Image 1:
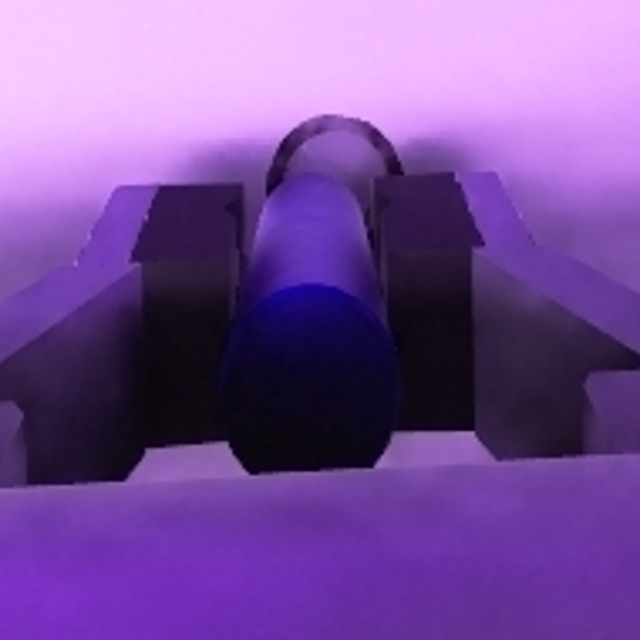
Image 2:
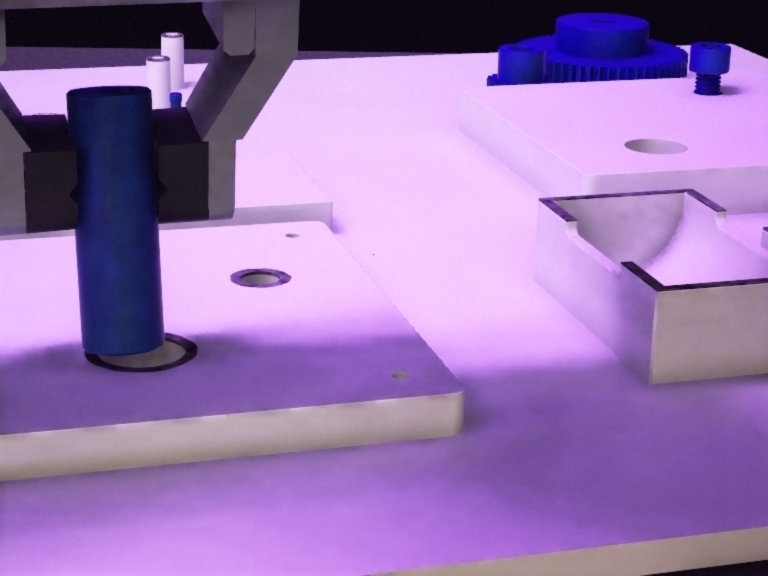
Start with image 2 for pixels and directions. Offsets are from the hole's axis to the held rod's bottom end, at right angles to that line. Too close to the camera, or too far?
Too close.
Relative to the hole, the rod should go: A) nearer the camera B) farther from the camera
B
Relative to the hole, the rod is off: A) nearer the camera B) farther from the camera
A
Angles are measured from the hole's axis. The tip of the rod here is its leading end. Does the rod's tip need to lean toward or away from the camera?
It needs to lean away from the camera.
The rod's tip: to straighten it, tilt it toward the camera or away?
Away, by 7°.
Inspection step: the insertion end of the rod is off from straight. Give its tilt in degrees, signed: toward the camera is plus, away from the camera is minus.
7°
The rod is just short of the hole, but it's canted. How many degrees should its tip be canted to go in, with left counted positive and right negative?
+2°
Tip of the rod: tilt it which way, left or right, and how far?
2° to the left
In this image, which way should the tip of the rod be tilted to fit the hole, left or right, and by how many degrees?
Left, 2 degrees
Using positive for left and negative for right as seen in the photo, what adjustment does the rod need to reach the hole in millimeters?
-3.4 mm
